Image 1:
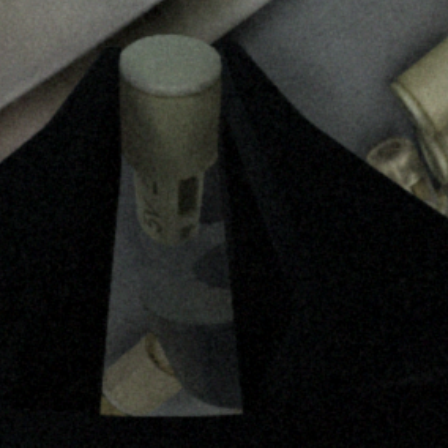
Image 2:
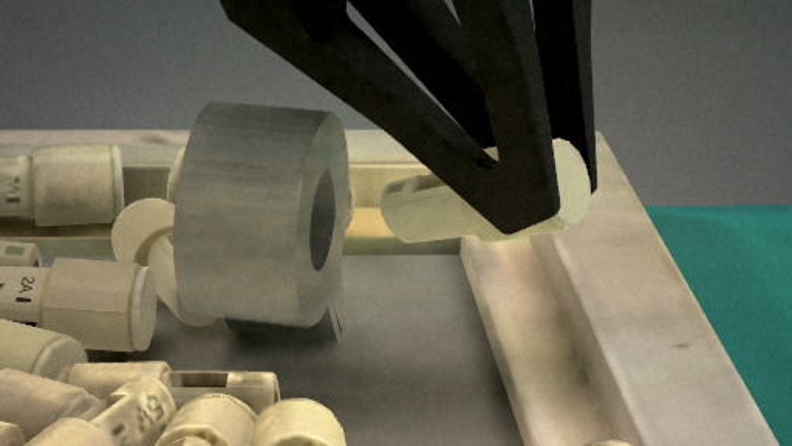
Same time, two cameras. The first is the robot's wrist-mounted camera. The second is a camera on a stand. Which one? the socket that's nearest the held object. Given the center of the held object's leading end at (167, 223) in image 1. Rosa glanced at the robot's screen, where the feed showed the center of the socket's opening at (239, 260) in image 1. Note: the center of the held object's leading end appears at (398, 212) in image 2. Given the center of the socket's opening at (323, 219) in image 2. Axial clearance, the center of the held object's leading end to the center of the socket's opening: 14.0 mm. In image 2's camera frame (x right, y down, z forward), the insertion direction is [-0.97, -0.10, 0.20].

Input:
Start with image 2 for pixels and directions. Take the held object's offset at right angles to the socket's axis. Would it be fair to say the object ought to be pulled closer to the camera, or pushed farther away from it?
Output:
pulled

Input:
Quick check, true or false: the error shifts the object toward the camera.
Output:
False

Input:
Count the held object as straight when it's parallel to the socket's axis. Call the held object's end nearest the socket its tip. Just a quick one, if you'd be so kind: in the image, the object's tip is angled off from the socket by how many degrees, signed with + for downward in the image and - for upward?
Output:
+13°

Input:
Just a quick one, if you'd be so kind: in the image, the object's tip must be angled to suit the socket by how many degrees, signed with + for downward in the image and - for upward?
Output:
-13°

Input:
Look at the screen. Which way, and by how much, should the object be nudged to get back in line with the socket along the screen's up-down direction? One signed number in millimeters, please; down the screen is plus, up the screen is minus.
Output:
+3.2 mm

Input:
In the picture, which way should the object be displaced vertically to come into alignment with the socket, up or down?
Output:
Down

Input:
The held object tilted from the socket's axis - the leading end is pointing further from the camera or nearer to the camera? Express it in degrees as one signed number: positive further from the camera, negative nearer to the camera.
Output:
25

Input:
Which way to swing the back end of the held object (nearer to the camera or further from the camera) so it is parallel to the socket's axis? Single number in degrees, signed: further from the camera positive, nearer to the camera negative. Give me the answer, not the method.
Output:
25

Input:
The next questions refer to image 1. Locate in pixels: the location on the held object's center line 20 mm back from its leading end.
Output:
(168, 158)

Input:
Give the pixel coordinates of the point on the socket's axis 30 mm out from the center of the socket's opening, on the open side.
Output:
(198, 148)

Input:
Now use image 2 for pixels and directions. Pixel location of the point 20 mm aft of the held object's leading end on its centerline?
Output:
(472, 199)

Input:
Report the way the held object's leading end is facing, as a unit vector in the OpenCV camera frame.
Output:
[-0.80, 0.14, 0.58]

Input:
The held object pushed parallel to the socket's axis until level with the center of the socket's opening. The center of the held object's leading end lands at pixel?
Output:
(336, 206)

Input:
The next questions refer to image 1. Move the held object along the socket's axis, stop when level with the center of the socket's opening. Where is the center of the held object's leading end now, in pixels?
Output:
(187, 272)

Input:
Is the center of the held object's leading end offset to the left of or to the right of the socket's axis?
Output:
left

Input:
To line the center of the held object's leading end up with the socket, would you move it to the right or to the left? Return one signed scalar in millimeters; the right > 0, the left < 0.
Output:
11.8
